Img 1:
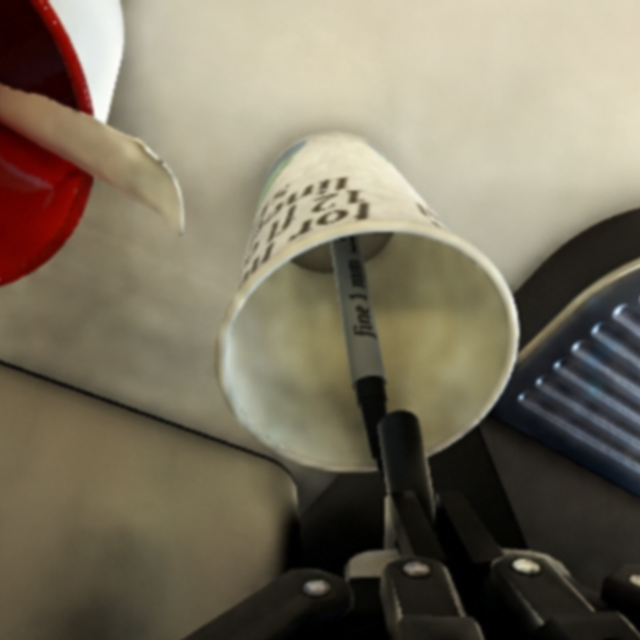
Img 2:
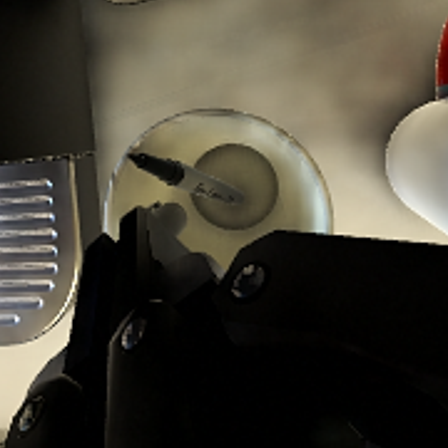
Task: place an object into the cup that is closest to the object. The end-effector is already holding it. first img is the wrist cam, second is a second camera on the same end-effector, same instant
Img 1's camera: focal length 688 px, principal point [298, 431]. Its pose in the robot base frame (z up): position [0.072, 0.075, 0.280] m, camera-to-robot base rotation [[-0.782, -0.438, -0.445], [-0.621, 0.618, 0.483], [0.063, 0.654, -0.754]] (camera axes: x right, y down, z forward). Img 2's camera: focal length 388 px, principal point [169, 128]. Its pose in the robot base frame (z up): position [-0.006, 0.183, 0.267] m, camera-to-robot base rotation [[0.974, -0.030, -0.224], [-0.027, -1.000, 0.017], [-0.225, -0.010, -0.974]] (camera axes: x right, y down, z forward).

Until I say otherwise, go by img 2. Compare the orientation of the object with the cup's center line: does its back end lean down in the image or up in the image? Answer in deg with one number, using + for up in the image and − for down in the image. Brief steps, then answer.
Leading end at [171, 218]
10 mm back along its center line: [165, 223]
If it were straight, that would be at [164, 225]
The difference has a component of 1.5 px up in the image
At about 2.99 px/mm, that's 1.5 / 2.99 = 0.5 mm
Its back end leans asin(0.5 / 10) = 3° that way, so its leading end points down in the image
Answer: 3
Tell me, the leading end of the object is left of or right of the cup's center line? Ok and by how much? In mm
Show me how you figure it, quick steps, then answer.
Leading end at [171, 218], cup at [211, 220]
Gap along the axis ≈ 14.8 mm
Pushed straight in, it lands at [179, 210]
Its miss has a component of 32.5 px left
Scale that way ≈ 2.53 px/mm
Offset = 32.5 / 2.53 = 12.8 mm
Answer: 12.8 mm left
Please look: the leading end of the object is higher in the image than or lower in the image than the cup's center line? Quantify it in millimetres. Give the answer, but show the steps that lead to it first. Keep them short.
Leading end at [171, 218], cup at [211, 220]
Gap along the axis ≈ 14.8 mm
Pushed straight in, it lands at [179, 210]
Its miss has a component of 8.3 px up in the image
Scale that way ≈ 2.55 px/mm
Offset = 8.3 / 2.55 = 3.3 mm
Answer: 3.3 mm higher
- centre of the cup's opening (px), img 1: [367, 366]
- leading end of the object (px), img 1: [398, 425]
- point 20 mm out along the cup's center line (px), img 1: [377, 409]
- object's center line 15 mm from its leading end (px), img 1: [405, 462]
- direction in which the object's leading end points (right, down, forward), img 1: [-0.01, -0.67, 0.74]
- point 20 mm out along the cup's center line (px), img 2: [204, 233]
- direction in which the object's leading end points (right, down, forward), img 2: [0.20, 0.06, 0.98]
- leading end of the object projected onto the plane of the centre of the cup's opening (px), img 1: [390, 394]
